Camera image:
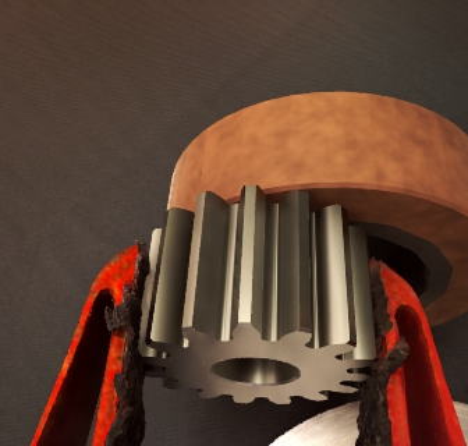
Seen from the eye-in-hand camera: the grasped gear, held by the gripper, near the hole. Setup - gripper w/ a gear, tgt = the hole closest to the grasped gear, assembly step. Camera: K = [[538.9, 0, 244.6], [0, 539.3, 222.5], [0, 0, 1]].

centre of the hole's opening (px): (325, 284)
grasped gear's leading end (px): (259, 247)
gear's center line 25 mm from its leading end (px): (255, 371)
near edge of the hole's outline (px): (331, 231)
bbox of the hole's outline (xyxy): [226, 232, 429, 322]
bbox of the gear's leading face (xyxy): [152, 183, 366, 293]
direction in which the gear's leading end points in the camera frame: [0.04, -0.84, 0.54]
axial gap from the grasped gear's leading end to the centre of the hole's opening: 1 mm
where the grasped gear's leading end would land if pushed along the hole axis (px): (259, 245)
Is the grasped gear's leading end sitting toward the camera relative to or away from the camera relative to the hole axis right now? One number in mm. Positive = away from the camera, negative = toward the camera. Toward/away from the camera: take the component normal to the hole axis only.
-17
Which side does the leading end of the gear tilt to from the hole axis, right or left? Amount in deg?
left, 1 degree
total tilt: 1 degree
